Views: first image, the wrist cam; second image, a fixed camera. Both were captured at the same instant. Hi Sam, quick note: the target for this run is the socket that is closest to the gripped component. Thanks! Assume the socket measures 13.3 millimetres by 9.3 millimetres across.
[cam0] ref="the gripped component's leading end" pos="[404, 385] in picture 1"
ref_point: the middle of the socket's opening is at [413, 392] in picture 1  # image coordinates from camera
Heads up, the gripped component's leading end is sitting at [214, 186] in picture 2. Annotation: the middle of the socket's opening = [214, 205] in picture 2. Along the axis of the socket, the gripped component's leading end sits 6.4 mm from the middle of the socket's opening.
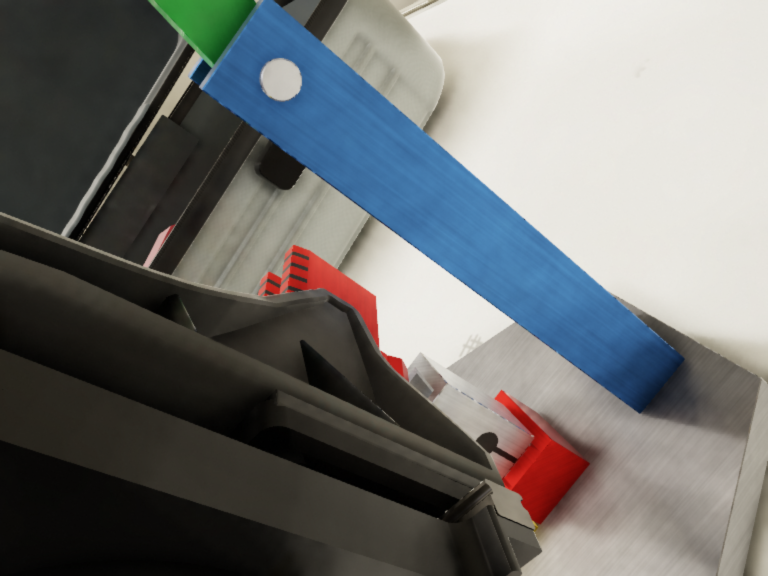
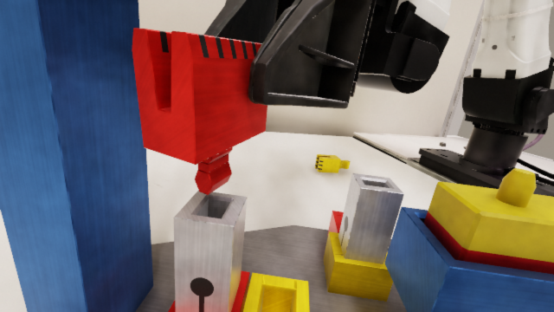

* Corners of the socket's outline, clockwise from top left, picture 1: [414, 369], [432, 390], [411, 416], [395, 393]
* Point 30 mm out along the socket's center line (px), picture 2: [217, 127]
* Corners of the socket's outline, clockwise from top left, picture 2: [207, 195], [232, 198], [222, 218], [192, 213]
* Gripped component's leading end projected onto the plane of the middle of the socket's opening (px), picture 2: [213, 201]
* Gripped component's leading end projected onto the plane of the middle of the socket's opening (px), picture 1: [419, 393]
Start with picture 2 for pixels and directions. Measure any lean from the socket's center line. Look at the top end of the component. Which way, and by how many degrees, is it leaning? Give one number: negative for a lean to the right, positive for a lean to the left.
+2°
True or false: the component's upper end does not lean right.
true
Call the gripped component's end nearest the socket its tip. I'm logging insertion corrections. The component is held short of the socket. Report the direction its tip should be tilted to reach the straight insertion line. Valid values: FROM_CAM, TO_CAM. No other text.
TO_CAM
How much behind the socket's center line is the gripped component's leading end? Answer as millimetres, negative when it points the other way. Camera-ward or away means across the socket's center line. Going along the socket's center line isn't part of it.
3.1
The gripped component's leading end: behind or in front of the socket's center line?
Behind
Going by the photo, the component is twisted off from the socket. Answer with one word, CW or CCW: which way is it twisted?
CW
